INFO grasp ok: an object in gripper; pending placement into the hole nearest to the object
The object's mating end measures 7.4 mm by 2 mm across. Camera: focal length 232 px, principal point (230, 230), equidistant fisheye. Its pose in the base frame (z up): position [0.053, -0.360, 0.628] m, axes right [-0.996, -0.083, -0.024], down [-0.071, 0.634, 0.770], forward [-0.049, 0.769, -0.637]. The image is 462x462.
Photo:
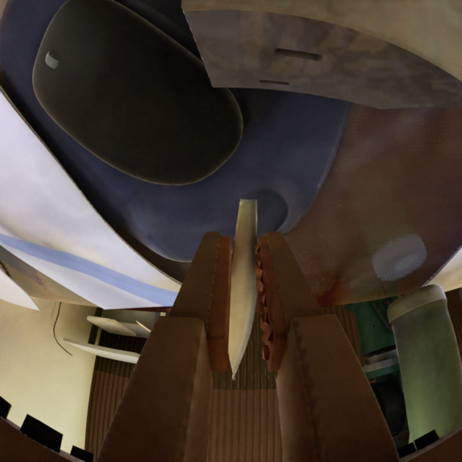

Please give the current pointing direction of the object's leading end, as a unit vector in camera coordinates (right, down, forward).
[0.05, -0.97, -0.24]
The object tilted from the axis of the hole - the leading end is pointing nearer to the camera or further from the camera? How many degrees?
Further, 9.4°
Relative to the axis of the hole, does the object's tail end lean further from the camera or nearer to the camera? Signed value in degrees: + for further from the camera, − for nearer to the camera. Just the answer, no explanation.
-9.4
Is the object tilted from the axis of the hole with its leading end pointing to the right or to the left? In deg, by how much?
Right, 0.8°
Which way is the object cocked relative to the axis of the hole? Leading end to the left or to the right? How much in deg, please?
Right, 0.8°
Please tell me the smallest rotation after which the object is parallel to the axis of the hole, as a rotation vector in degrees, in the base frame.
[-9, -2, 2]
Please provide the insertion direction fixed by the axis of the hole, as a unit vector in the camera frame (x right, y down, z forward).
[0.02, -0.92, -0.39]
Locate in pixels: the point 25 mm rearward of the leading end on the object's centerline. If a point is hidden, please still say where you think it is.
(242, 282)
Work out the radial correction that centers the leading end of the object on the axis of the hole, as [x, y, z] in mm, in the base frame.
[-5.6, -0.9, 1.1]
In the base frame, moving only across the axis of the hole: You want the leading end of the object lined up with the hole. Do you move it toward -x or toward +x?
-x
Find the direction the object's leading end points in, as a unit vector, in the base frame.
[0.03, -0.80, -0.59]
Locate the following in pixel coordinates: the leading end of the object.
(248, 199)
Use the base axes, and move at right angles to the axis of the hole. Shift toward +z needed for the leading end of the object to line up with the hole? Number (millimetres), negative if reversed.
1
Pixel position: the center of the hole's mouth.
(275, 82)
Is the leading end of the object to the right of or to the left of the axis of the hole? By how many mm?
Left, 6 mm
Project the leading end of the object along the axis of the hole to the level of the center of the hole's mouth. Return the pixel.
(252, 81)
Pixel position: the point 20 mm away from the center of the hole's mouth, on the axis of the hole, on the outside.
(272, 157)
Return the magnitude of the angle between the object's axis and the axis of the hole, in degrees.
9.4°
